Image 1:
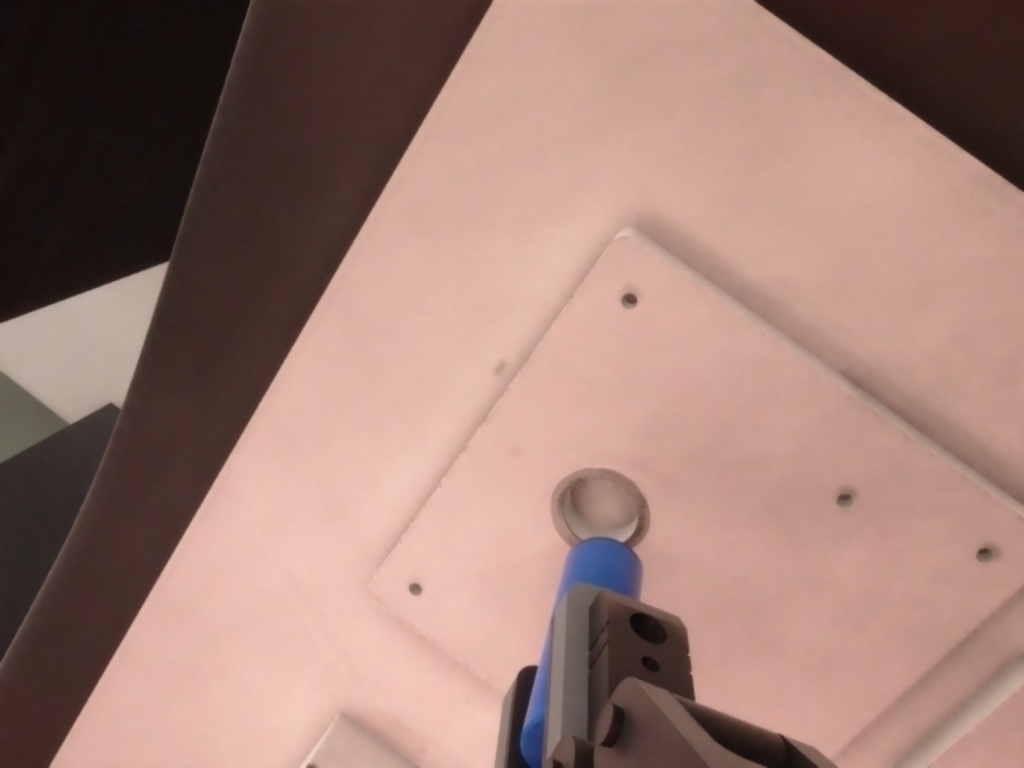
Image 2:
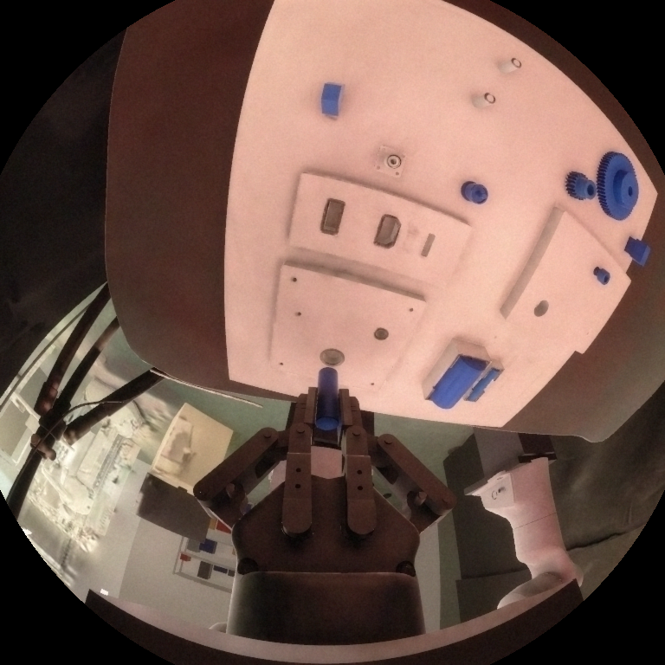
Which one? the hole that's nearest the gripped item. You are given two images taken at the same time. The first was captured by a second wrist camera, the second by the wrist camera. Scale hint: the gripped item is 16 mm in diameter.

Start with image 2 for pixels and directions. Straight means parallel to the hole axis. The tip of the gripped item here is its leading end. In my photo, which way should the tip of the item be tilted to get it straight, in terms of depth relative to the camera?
Toward the camera
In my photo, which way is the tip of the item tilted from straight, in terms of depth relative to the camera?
Away from the camera
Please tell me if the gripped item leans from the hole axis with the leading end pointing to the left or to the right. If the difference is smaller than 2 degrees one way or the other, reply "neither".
Left
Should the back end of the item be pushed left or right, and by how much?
Left, 4°
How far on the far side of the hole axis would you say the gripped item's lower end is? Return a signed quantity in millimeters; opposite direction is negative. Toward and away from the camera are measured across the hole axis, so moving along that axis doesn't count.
-4.2
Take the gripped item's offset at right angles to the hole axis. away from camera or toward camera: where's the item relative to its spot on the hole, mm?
toward camera, 4.2 mm
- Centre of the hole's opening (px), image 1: (600, 514)
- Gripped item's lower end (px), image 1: (603, 569)
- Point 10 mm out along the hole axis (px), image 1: (592, 534)
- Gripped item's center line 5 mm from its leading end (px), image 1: (600, 583)
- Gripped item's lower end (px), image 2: (328, 374)
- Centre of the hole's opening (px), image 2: (332, 357)
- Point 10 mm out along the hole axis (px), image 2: (331, 365)
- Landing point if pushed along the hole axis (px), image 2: (330, 354)
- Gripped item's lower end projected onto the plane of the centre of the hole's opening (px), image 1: (620, 516)
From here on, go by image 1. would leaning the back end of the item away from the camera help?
no
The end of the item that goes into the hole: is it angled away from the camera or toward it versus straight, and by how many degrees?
Toward the camera, 5°
